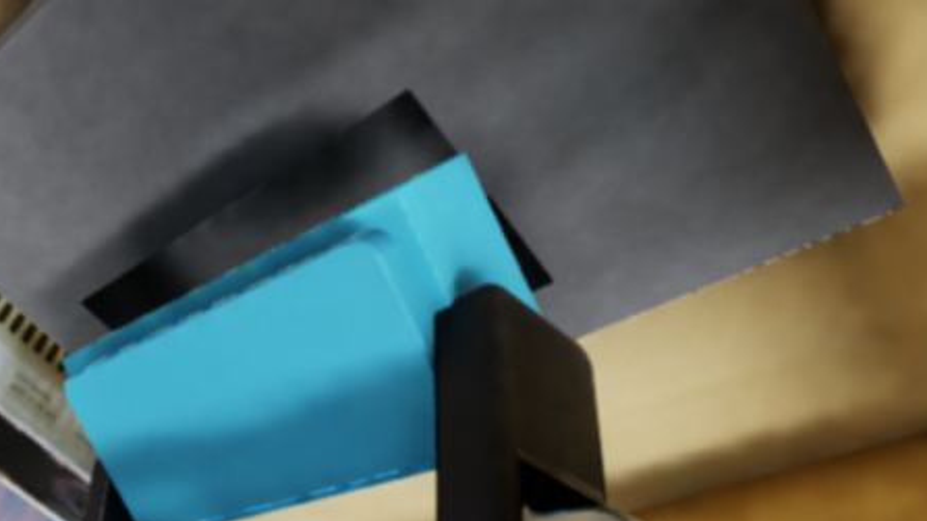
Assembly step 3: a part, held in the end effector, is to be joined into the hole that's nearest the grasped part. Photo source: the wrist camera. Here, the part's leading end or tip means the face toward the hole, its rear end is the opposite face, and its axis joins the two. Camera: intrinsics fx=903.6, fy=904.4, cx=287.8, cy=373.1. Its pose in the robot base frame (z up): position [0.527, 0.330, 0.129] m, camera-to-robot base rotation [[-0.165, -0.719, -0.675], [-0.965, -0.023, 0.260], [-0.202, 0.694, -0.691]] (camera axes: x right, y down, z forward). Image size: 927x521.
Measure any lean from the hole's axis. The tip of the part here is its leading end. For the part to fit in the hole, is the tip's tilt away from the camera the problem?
Yes

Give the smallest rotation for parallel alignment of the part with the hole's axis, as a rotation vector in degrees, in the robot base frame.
[18, -19, 0]

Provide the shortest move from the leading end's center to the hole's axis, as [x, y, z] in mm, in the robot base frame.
[-0.4, 7.1, 0.0]

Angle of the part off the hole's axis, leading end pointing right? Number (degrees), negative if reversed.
23

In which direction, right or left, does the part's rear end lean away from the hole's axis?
left

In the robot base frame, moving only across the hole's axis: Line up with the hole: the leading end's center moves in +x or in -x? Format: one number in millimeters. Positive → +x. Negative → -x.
0

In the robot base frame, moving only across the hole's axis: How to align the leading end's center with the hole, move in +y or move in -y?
+y

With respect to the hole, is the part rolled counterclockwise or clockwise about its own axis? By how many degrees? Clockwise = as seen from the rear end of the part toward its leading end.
clockwise, 1°

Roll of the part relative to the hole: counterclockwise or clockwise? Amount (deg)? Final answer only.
clockwise, 1°

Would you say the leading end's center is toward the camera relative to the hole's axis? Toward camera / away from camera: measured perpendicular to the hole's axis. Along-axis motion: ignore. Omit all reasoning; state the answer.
yes

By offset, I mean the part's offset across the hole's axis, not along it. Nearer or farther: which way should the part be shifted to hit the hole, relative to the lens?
Farther

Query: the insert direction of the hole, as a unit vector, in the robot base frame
[0.00, 0.00, -1.00]

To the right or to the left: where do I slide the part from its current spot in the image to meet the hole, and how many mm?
To the left, 6 mm

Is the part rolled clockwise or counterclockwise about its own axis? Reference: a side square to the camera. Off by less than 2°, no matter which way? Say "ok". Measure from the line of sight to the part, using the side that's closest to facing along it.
clockwise

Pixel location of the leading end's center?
[328, 344]

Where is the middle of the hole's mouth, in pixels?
[298, 293]

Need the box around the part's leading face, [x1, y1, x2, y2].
[142, 150, 573, 481]

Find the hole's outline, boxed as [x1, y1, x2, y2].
[79, 88, 554, 431]

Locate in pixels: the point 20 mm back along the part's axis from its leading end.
[251, 400]

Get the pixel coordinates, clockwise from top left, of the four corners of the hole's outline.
[79, 302], [408, 88], [554, 282], [223, 431]

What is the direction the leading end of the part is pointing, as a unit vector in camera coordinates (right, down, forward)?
[0.53, -0.39, 0.76]

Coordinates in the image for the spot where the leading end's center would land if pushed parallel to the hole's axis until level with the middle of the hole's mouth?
[341, 291]

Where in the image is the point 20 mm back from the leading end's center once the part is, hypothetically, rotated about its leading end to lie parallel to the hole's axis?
[301, 446]
